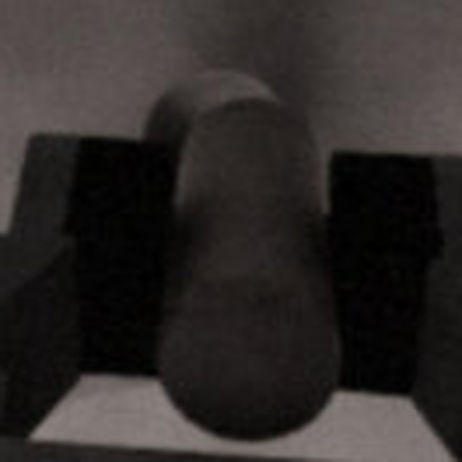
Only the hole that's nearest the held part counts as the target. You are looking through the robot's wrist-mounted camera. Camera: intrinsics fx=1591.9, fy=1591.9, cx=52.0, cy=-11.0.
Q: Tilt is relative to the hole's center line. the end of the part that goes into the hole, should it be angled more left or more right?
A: left
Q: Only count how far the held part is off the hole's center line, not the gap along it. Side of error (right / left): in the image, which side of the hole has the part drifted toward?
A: Right
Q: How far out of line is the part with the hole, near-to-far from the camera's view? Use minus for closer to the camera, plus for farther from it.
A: +1.5 mm
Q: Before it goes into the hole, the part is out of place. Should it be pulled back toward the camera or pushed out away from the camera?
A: Pulled back
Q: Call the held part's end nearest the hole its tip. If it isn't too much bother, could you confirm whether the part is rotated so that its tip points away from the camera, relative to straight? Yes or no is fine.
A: Yes
